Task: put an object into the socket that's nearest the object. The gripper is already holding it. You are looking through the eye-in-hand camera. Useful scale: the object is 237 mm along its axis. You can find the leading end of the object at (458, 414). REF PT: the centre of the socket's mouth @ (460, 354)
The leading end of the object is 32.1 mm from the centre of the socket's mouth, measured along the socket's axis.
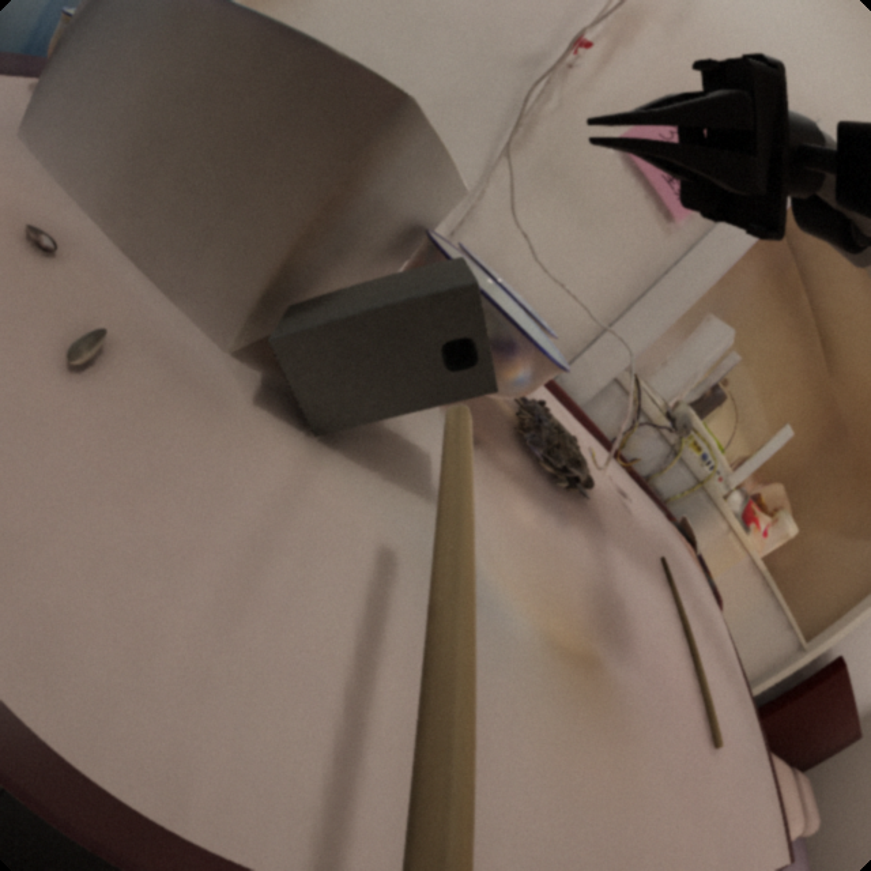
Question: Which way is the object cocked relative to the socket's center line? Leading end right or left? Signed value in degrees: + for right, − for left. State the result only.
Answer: 6

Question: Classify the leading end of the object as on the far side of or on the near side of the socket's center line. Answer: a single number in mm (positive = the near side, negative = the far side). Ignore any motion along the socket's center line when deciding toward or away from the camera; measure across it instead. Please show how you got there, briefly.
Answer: Leading end at (458, 414), socket at (460, 354)
Gap along the axis ≈ 32.1 mm
Pushed straight in, it lands at (446, 359)
Its miss has a component of 0.9 px to the far side
Scale that way ≈ 2.61 px/mm
Offset = 0.9 / 2.61 = 0.3 mm
So: -0.3

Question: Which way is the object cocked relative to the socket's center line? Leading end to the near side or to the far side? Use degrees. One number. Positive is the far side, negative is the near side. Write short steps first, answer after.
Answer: Leading end at (458, 414)
50 mm back along its center line: (454, 546)
If it were straight, that would be at (492, 569)
The difference has a component of 26.7 px to the near side
At about 3.1 px/mm, that's 26.7 / 3.1 = 8.6 mm
Its back end leans asin(8.6 / 50) = 10° that way, so its leading end points to the far side
So: 10

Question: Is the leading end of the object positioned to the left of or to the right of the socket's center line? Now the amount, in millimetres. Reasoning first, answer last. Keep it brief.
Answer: Leading end at (458, 414), socket at (460, 354)
Gap along the axis ≈ 32.1 mm
Pushed straight in, it lands at (446, 359)
Its miss has a component of 14.4 px left
Scale that way ≈ 2.98 px/mm
Offset = 14.4 / 2.98 = 4.8 mm
So: left, 4.8 mm

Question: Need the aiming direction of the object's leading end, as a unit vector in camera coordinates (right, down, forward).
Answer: [0.06, -0.50, 0.86]
